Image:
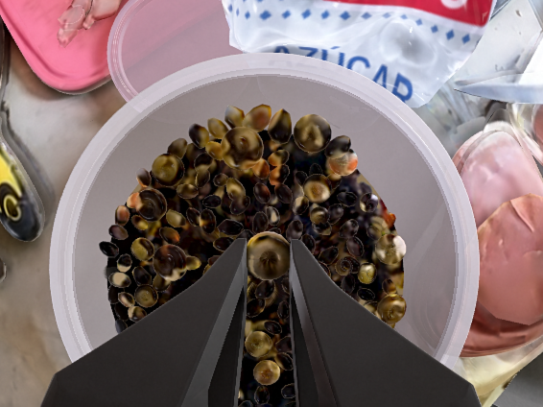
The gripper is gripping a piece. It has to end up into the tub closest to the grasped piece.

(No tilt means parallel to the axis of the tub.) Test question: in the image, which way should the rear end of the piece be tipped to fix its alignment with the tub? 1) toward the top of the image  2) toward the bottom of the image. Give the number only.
1
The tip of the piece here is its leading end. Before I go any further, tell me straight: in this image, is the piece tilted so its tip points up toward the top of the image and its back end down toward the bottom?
Yes
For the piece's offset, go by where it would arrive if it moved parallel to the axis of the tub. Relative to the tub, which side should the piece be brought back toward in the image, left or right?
Right
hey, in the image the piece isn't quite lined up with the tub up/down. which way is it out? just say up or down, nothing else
up
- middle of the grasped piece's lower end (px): (266, 252)
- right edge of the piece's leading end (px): (289, 251)
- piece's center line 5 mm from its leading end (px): (269, 258)
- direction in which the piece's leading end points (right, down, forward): [-0.21, -0.05, 0.98]
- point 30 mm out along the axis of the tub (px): (281, 273)
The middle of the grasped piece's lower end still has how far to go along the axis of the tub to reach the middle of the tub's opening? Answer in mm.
Hard to tell from nearly end-on: roughly 29 to 46 mm. A look from the side would help.
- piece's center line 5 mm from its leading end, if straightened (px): (267, 252)
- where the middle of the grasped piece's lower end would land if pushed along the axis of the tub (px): (260, 253)
